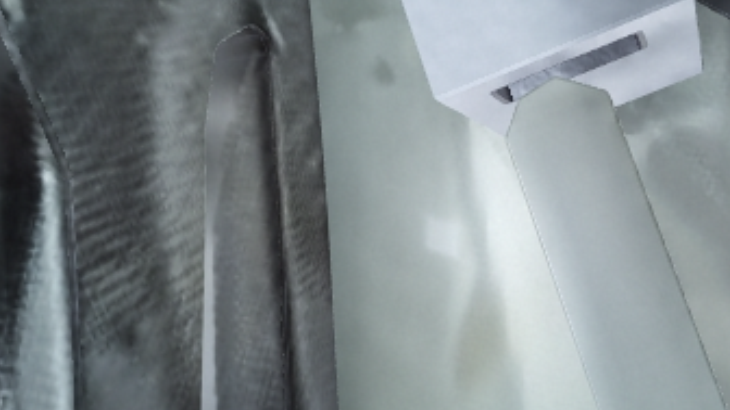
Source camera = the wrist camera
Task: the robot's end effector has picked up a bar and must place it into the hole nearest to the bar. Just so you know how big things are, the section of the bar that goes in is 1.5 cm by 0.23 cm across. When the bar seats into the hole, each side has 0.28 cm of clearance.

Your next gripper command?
Move the bar 4.1 mm right and 3.9 mm away from the camera. Then guide it straight in.
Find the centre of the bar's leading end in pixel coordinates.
(542, 83)
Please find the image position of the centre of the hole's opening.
(570, 69)
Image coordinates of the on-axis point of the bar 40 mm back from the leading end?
(644, 374)
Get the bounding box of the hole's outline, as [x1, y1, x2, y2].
[493, 32, 643, 102]
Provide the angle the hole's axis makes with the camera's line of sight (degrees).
73.0 degrees
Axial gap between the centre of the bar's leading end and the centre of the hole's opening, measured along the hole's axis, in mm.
1.7 mm
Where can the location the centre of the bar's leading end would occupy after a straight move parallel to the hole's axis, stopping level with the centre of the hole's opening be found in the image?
(538, 71)
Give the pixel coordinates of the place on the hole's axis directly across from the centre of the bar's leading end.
(574, 80)
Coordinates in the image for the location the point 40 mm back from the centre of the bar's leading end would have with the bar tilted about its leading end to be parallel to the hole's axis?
(645, 372)
